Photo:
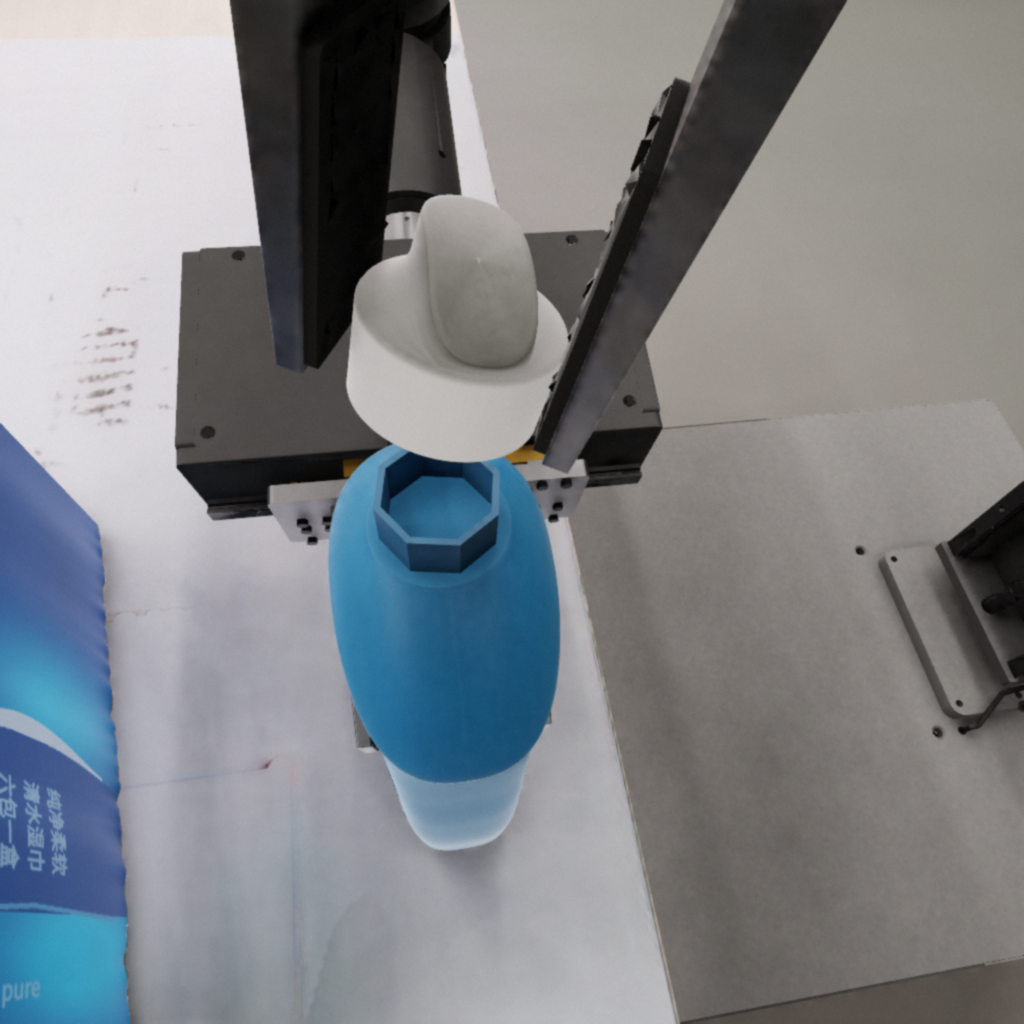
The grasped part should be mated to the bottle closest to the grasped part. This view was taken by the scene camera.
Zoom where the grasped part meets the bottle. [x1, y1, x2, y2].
[180, 150, 740, 710]
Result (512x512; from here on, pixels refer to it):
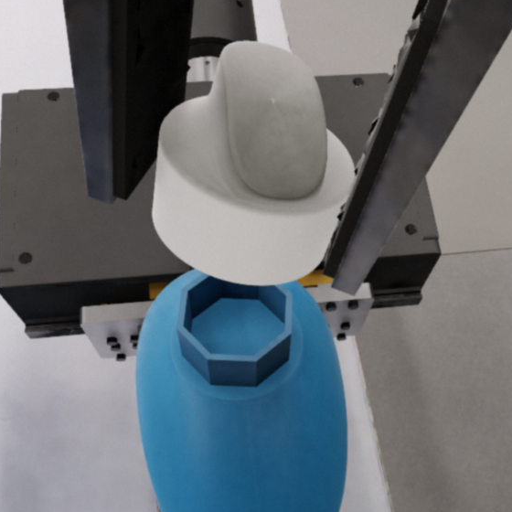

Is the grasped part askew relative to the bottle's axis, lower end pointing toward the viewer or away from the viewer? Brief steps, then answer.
Lower end at [242, 223]
20 mm back along its center line: [266, 124]
If it were straight, that would be at [239, 139]
The difference has a component of 18.9 px away from the viewer
At about 4.64 px/mm, that's 18.9 / 4.64 = 4.1 mm
Its rear end leans asin(4.1 / 20) = 12° that way, so its lower end points toward the viewer
Answer: Toward

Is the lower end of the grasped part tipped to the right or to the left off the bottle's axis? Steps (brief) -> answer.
Lower end at [242, 223]
20 mm back along its center line: [266, 124]
If it were straight, that would be at [239, 139]
The difference has a component of 28.7 px to the right
At about 6.46 px/mm, that's 28.7 / 6.46 = 4.4 mm
Its rear end leans asin(4.4 / 20) = 13° that way, so its lower end points to the left
Answer: Left

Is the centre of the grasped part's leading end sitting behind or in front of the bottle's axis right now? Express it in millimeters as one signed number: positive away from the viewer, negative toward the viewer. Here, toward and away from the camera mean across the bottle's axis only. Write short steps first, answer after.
Lower end at [242, 223], bottle at [235, 310]
Gap along the axis ≈ 31.6 mm
Pushed straight on, it lands at [245, 315]
Its miss has a component of 5.2 px toward the viewer
Scale that way ≈ 3.88 px/mm
Offset = 5.2 / 3.88 = 1.3 mm
Answer: -1.3

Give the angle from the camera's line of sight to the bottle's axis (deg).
32

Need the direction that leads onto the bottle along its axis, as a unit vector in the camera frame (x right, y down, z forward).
[-0.06, 0.50, 0.86]

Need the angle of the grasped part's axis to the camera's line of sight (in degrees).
52

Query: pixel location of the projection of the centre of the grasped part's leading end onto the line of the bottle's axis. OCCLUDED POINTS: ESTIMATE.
[230, 217]
